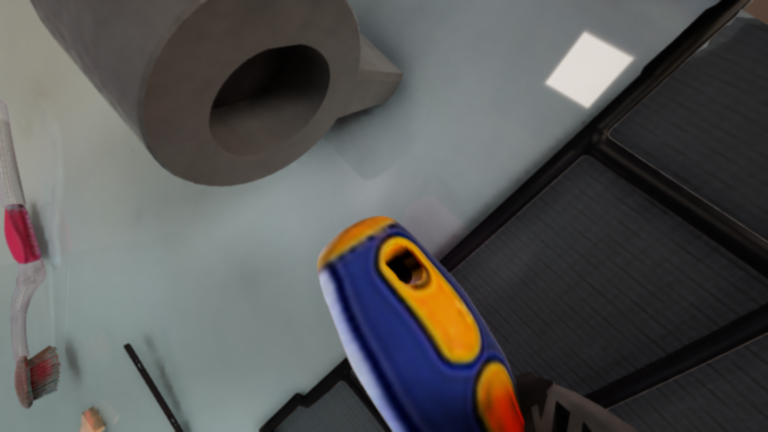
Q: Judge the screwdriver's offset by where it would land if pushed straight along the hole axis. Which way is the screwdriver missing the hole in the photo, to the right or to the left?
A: It's missing it to the left.

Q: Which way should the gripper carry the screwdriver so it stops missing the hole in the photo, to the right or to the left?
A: It should carry it to the right.

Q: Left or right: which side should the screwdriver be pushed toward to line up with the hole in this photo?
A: right

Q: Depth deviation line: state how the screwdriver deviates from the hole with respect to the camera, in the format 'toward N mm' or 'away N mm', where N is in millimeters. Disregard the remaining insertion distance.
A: away 12.7 mm

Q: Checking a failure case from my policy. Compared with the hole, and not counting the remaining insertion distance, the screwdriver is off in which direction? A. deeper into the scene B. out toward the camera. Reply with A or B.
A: A

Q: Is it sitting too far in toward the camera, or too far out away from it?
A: Too far out away from it

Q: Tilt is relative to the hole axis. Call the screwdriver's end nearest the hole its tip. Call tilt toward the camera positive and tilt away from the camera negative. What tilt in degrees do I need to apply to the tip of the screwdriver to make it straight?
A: -3°

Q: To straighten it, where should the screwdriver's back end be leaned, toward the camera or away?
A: It should be leaned toward the camera.

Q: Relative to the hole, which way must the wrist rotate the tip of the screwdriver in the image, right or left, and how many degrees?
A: Left, 11 degrees
